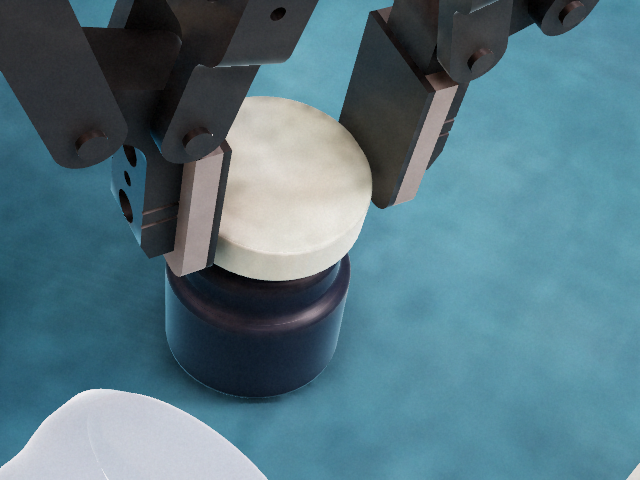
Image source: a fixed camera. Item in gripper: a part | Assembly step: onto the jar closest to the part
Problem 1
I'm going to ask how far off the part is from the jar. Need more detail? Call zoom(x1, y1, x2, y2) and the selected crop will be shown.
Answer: zoom(100, 40, 420, 360)
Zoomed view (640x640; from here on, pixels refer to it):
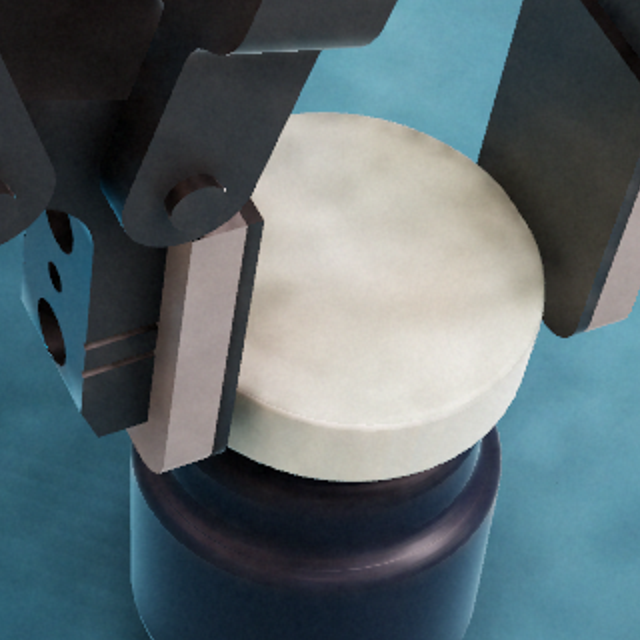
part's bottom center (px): (335, 322)
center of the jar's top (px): (324, 376)
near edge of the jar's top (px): (312, 499)
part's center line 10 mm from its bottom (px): (349, 261)
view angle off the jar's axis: 44 deg
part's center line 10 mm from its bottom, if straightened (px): (342, 251)
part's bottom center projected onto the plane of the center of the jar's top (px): (329, 377)

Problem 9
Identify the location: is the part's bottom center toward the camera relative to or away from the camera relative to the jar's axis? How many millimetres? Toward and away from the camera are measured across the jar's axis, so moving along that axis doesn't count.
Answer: 0.2 mm toward

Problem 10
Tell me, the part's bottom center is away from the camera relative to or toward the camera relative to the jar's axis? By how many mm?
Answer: 0.2 mm toward

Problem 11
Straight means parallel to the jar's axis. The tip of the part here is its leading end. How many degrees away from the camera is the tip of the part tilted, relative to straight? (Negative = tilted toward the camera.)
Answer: 7°

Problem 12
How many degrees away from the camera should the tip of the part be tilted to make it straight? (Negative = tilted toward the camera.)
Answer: -7°
